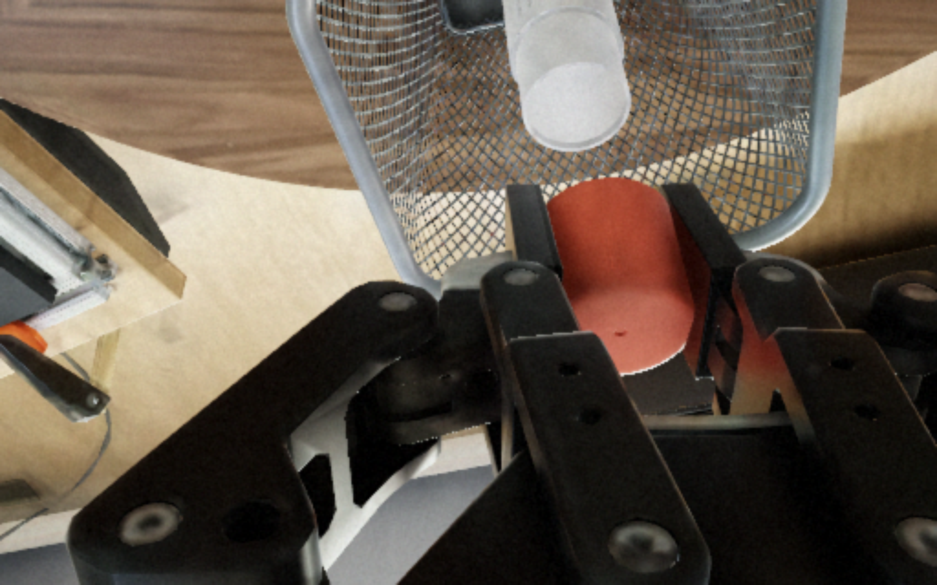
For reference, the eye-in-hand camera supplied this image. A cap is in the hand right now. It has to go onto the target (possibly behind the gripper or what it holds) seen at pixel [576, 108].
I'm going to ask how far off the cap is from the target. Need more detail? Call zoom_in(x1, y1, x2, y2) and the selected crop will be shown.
zoom_in(380, 0, 840, 460)
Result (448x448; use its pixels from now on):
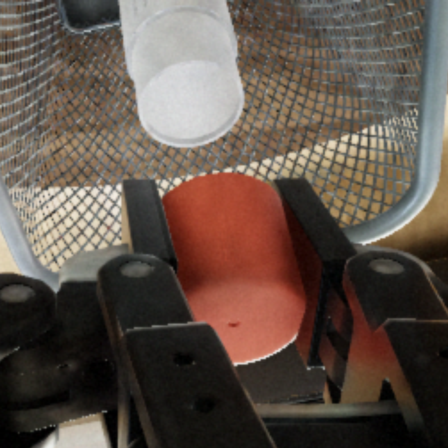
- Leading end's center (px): (216, 222)
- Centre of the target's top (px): (190, 105)
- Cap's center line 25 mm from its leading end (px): (233, 319)
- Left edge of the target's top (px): (138, 117)
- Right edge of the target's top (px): (244, 93)
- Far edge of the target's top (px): (199, 146)
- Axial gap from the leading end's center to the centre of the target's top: 31 mm
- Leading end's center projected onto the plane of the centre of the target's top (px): (196, 127)
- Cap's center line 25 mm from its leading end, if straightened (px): (235, 320)
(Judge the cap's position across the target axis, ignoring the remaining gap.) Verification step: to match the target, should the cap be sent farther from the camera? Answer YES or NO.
NO
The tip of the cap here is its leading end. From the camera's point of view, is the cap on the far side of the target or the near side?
The far side
